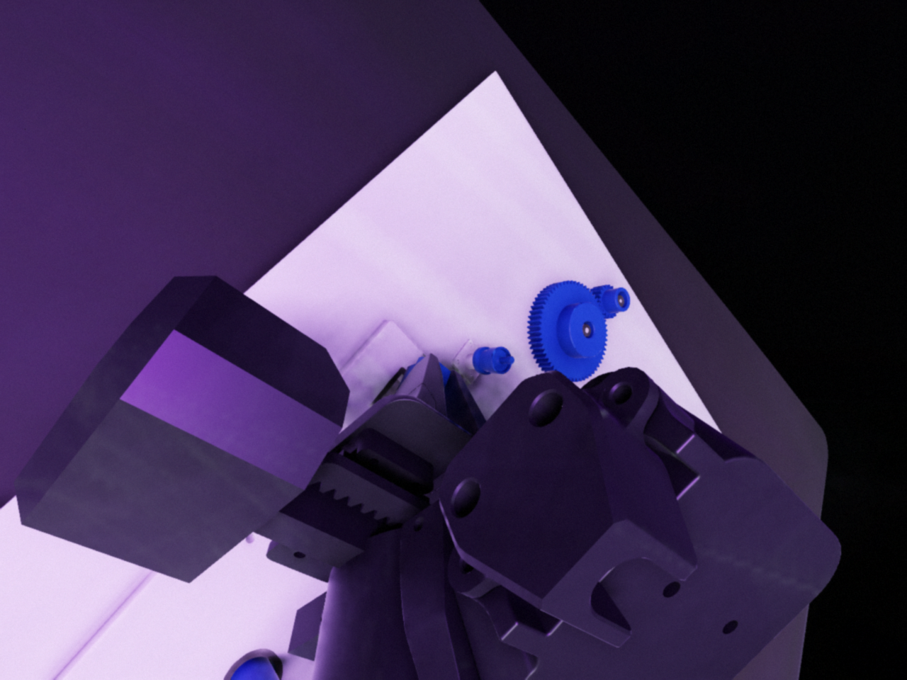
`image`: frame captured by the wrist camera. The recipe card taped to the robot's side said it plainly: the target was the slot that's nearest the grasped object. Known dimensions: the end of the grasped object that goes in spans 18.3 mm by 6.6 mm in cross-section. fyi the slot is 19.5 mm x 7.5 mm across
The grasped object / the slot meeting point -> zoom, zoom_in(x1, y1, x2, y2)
zoom_in(360, 350, 460, 450)
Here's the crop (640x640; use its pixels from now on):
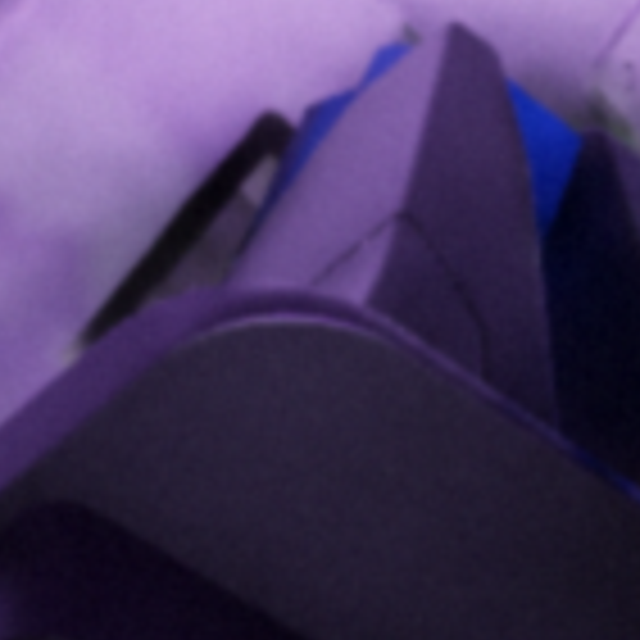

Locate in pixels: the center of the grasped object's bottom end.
[292, 233]

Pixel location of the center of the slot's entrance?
[223, 283]

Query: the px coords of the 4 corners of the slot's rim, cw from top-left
[270, 148], [336, 217], [174, 422], [103, 353]

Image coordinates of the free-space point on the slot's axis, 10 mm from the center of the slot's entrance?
[291, 288]

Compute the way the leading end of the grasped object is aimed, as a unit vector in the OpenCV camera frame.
[-0.63, 0.24, 0.74]

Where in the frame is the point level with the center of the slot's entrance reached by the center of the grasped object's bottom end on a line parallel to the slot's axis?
[253, 232]

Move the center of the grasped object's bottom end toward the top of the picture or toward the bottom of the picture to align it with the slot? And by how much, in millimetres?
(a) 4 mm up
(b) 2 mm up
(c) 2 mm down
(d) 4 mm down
d

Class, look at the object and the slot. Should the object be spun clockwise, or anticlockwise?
clockwise

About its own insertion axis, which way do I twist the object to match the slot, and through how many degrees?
Clockwise, through 9 degrees.

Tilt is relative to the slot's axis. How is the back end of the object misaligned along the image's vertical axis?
Tilted up

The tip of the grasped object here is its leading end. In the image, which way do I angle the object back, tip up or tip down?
Tip up

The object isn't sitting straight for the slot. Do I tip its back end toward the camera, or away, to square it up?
Toward

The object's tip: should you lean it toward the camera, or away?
away

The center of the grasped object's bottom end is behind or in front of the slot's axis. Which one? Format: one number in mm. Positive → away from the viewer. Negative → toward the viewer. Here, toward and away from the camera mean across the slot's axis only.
2
